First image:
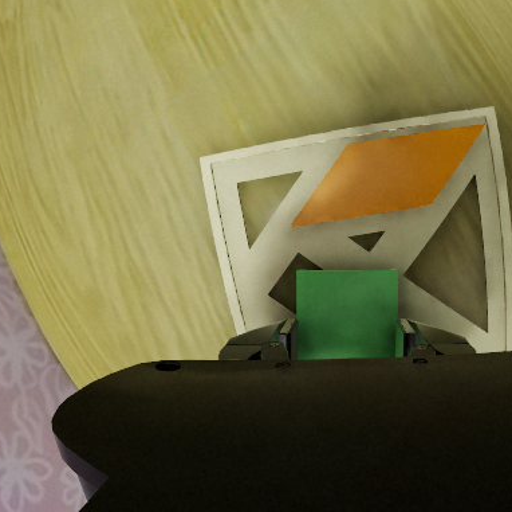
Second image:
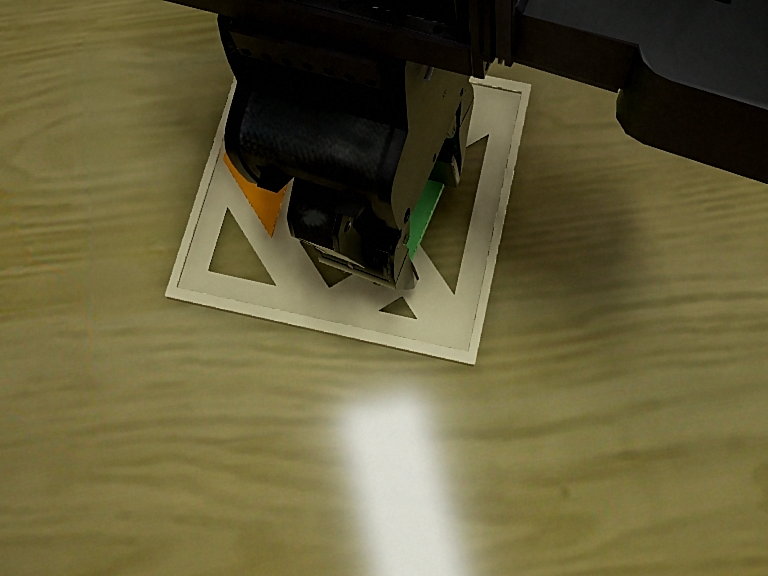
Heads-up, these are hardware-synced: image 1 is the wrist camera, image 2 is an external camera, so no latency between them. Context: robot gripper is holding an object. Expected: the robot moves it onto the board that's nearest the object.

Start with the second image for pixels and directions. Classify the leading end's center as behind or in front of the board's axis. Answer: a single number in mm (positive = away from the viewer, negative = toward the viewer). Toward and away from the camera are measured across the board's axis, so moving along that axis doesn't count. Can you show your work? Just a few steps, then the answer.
The second image: leading end at (378, 215), board at (355, 187)
The first image: leading end at (347, 319), board at (371, 280)
Let g be the gap along the axis, d the offset away from the second image's camera, and s the offset to the right in the second image
s ≈ 9.5 mm
In the second image it looks -12.3 mm out along the axis: 0.41 g + 0.91 d - 0.03 s = -12.3
In the first image it looks -13.5 mm across the axis (right is positive): 0.97 d + 0.24 s = -13.5
Solving: g = 6.8 mm, d = -16.3 mm
Answer: -16.3
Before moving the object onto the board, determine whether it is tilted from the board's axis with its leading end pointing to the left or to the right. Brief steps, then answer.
Leading end at (378, 215)
10 mm back along its center line: (374, 204)
If it were straight, that would be at (378, 205)
The difference has a component of 4.1 px to the left
At about 2.44 px/mm, that's 4.1 / 2.44 = 1.7 mm
Its rear end leans asin(1.7 / 10) = 10° that way, so its leading end points to the right
Answer: Right
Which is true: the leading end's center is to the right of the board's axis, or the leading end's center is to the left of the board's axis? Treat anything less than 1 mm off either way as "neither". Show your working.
Leading end at (378, 215), board at (355, 187)
Gap along the axis ≈ 6.7 mm
Pushed straight on, it lands at (379, 221)
Its miss has a component of 22.0 px to the right
Scale that way ≈ 2.33 px/mm
Offset = 22.0 / 2.33 = 9.4 mm
Answer: Right
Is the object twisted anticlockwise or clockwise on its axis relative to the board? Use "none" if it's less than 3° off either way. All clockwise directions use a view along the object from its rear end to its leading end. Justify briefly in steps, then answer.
Across its leading end, its midline runs from (333, 201) to (426, 229)
Matched to the board, that would run from (330, 208) to (428, 221)
So it's rolled about 9° clockwise
Answer: Clockwise
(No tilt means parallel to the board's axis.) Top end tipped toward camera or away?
away
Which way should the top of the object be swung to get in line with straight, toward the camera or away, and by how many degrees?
Toward the camera, 6°
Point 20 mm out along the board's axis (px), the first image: (375, 296)
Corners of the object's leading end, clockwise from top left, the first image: (297, 269), (397, 269), (395, 364), (297, 364)
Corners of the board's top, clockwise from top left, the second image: (254, 40), (521, 93), (468, 352), (176, 288)
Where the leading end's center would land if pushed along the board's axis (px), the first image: (347, 313)
